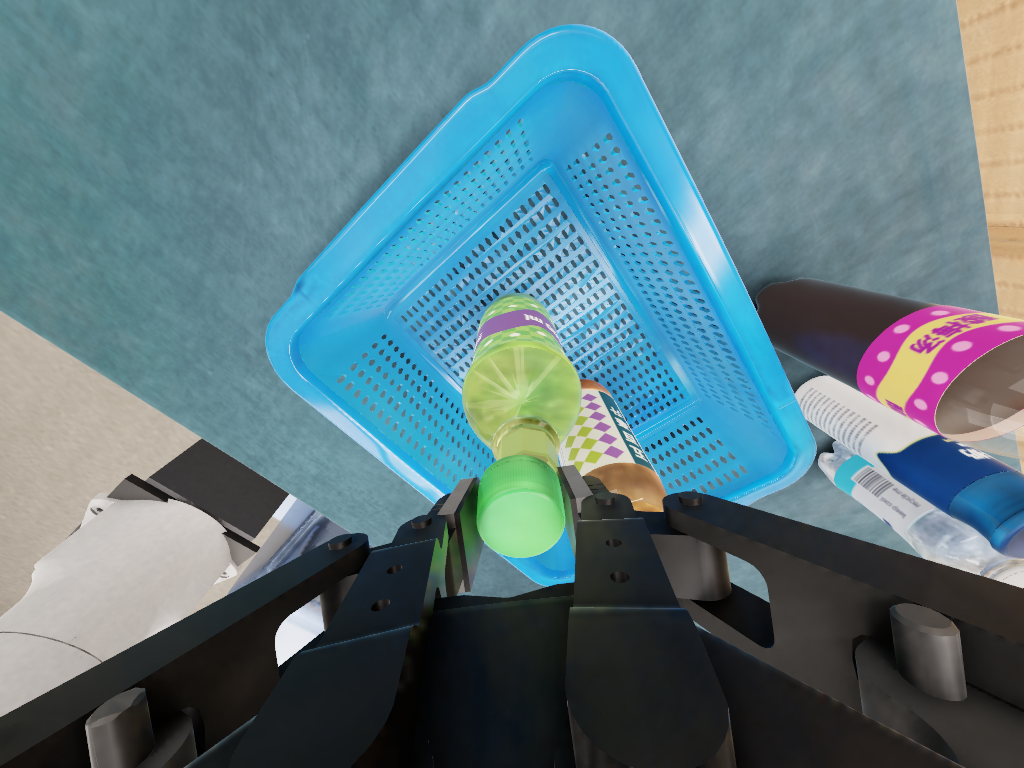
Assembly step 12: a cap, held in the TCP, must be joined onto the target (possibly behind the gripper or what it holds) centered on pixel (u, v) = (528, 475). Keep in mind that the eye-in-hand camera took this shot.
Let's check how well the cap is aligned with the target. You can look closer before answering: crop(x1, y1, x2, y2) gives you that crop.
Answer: crop(440, 410, 600, 570)
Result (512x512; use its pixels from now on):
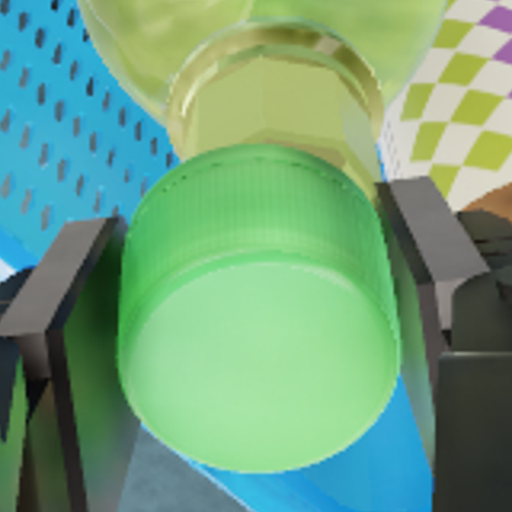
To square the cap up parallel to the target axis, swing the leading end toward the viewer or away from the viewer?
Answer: toward
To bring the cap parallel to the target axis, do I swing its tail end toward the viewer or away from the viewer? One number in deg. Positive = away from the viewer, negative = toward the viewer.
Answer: 8.4
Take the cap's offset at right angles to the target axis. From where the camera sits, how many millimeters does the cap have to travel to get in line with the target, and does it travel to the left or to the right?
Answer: 3.8 mm, to the right
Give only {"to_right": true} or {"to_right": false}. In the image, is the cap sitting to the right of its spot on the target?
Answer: {"to_right": false}
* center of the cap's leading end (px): (254, 255)
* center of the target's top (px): (283, 209)
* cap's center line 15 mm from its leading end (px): (258, 345)
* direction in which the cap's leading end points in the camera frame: [-0.01, -0.32, 0.95]
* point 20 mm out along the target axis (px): (294, 342)
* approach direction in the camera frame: [-0.01, -0.46, 0.89]
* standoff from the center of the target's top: 6.6 mm
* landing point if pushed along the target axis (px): (252, 215)
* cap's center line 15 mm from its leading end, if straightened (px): (259, 361)
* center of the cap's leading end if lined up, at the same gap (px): (286, 249)
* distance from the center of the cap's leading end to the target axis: 3.9 mm
